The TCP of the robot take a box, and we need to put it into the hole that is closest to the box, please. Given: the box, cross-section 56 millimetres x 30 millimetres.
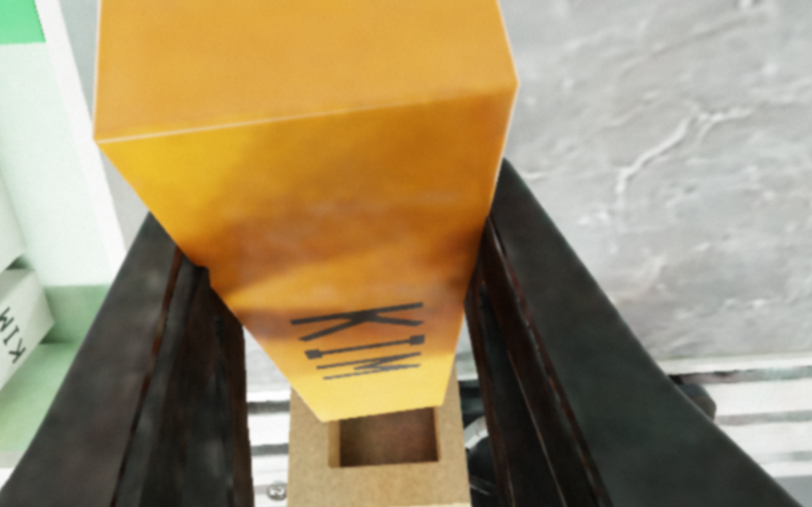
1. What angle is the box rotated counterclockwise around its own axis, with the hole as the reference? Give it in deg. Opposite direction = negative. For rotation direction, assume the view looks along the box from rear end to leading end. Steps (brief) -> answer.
Across its leading end, its midline runs from [309, 311] to [426, 295]
Matched to the hole, that would run from [309, 307] to [426, 300]
So it's rolled about 4° counterclockwise
=> 4
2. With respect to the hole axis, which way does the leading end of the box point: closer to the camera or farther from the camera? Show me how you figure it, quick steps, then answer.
Leading end at [368, 303]
50 mm back along its center line: [351, 214]
If it were straight, that would be at [346, 177]
The difference has a component of 35.2 px closer to the camera
At about 4.23 px/mm, that's 35.2 / 4.23 = 8.3 mm
Its rear end leans asin(8.3 / 50) = 10° that way, so its leading end points farther from the camera
=> farther
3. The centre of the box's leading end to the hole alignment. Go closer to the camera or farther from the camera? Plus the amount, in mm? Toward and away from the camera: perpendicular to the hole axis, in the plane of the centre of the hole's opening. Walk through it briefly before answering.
Leading end at [368, 303], hole at [380, 368]
Gap along the axis ≈ 38.6 mm
Pushed straight in, it lands at [378, 364]
Its miss has a component of 4.8 px farther from the camera
Scale that way ≈ 3.05 px/mm
Offset = 4.8 / 3.05 = 1.6 mm
=> 1.6 mm closer
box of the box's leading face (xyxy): [300, 199, 444, 422]
